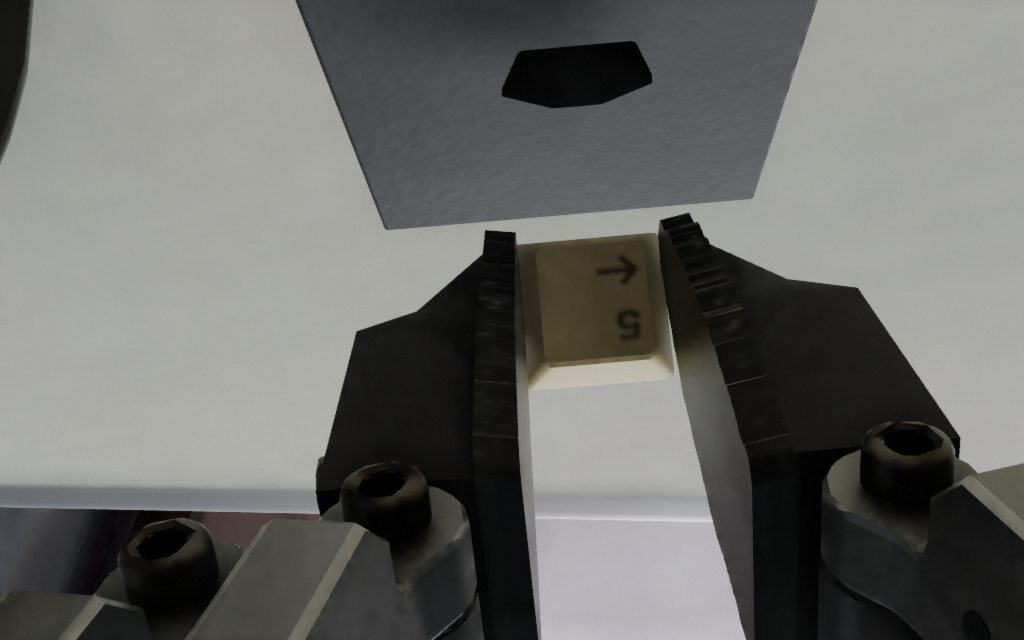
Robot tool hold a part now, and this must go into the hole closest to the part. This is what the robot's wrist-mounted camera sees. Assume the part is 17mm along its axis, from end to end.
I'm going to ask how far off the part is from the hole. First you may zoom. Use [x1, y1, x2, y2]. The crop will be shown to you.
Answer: [380, 0, 880, 500]
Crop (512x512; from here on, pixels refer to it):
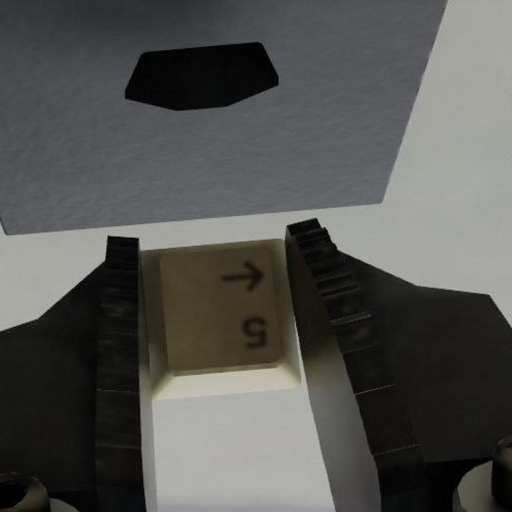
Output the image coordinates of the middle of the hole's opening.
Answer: [201, 79]
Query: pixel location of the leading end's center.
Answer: [210, 239]
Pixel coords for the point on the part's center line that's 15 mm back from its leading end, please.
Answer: [222, 370]
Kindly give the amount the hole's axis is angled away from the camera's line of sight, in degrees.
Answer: 60°
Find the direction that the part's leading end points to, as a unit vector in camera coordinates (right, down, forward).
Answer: [-0.08, -0.96, 0.27]
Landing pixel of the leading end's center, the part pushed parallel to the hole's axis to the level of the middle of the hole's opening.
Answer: [194, 77]
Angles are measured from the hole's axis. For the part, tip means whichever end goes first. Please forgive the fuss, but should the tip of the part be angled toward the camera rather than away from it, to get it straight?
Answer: No
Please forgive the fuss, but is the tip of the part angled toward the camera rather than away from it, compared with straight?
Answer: Yes
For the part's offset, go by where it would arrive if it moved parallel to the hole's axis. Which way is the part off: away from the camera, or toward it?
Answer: toward
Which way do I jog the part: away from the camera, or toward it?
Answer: away
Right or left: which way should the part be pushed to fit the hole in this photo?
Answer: It should be pushed to the right.
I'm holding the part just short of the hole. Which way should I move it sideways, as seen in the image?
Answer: Right.
